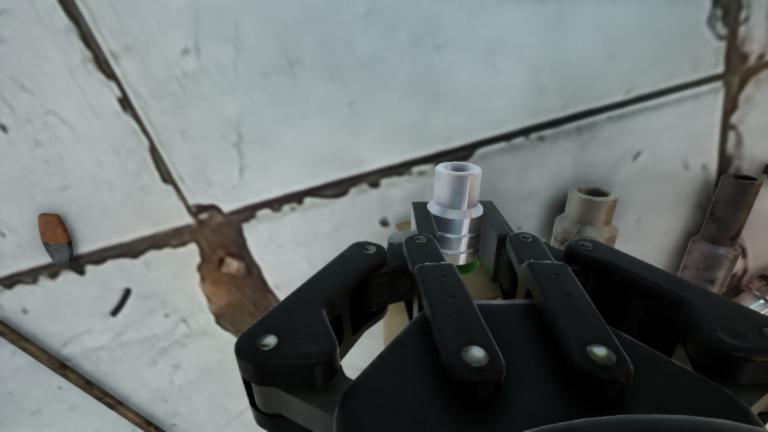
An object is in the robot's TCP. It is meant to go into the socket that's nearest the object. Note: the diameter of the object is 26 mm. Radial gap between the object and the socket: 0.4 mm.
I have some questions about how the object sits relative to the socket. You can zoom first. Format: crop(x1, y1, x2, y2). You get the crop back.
crop(350, 100, 550, 300)
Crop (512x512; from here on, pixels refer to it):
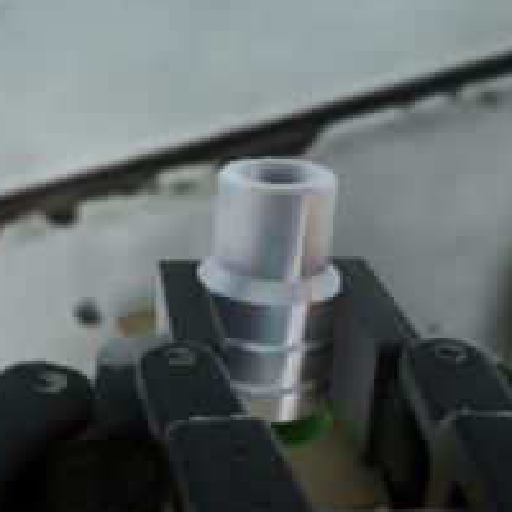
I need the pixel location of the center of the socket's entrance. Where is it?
[256, 408]
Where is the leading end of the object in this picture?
[259, 389]
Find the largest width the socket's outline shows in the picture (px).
146
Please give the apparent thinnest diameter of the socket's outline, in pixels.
73
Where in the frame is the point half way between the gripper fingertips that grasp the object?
[256, 305]
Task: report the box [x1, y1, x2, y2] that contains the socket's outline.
[184, 373, 329, 448]
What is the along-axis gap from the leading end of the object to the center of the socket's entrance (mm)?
2.5
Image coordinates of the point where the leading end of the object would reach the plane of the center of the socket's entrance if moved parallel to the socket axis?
[258, 400]
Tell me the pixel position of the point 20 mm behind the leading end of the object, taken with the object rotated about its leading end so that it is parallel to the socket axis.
[266, 292]
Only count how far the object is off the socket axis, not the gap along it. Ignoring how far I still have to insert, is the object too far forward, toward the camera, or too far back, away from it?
It's too far back.
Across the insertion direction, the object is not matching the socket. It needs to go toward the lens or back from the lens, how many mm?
Toward the lens, 2.8 mm.
